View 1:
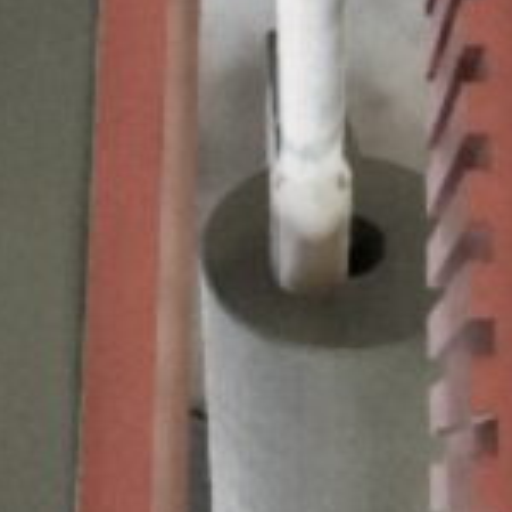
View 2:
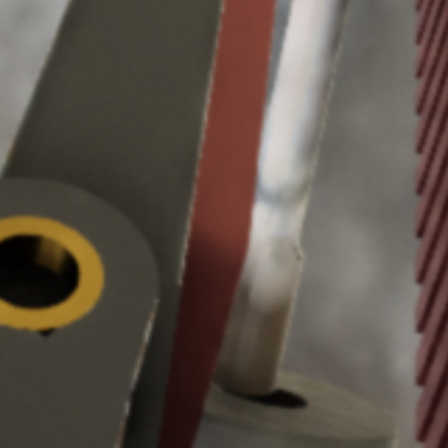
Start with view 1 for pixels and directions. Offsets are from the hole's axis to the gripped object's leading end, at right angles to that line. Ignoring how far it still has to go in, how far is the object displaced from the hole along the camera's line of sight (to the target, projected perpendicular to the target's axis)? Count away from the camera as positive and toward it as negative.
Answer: -4 mm
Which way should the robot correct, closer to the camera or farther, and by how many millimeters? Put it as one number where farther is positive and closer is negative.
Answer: +4 mm
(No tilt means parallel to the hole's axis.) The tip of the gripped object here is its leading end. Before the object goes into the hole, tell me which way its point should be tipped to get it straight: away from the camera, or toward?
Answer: Toward
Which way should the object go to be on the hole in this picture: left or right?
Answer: right
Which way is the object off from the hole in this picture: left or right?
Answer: left
